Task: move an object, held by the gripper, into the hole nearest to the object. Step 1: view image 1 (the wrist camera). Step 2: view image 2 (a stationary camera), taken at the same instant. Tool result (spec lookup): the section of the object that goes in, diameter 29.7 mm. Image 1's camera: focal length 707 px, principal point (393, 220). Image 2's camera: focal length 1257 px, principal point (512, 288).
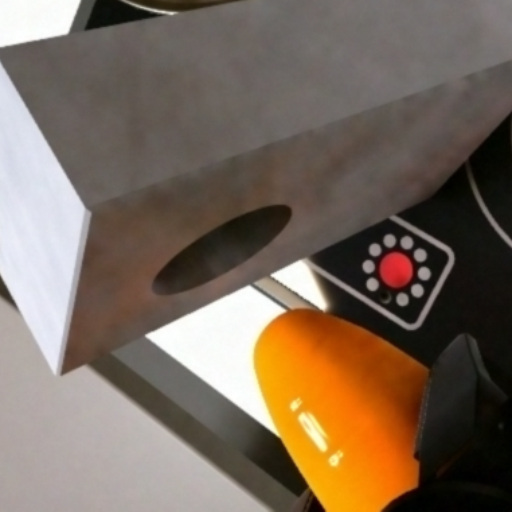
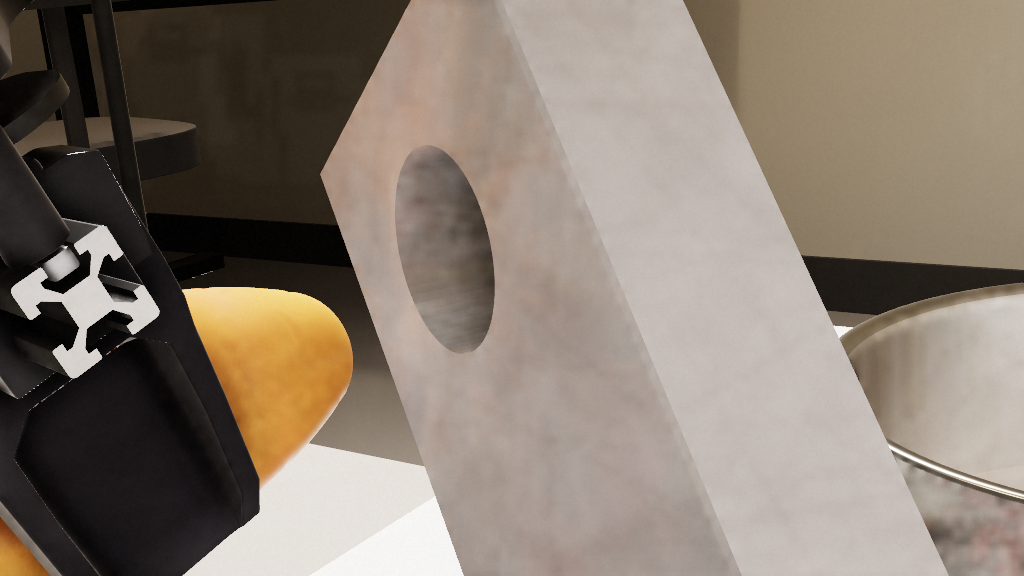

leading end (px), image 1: (269, 323)
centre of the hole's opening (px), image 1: (224, 251)
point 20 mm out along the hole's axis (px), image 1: (277, 336)
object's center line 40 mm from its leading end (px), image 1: (405, 462)
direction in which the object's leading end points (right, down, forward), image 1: [-0.71, -0.69, 0.13]
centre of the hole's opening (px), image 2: (441, 250)
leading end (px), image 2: (338, 336)
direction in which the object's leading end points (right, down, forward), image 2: [0.74, -0.34, 0.58]
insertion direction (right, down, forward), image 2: [0.86, -0.20, 0.47]
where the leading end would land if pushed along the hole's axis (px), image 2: (428, 315)
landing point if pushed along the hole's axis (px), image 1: (233, 265)
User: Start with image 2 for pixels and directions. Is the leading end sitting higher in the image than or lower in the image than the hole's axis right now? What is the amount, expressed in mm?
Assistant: lower, 9 mm
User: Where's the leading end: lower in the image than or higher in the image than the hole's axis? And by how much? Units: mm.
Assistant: lower, 9 mm
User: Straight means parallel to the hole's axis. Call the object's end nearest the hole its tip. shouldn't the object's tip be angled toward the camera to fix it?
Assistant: yes
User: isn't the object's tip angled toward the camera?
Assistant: no
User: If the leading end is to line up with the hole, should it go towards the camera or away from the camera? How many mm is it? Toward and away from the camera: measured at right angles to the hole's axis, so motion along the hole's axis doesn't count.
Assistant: towards, 10 mm
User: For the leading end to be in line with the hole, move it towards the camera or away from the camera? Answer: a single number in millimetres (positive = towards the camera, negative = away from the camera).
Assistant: 10
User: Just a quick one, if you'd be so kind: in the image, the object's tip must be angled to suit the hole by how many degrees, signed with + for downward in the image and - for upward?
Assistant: +9°
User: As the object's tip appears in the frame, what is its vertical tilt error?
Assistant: Tip tilted up
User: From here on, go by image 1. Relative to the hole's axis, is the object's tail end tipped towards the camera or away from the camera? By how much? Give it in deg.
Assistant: away, 1 deg
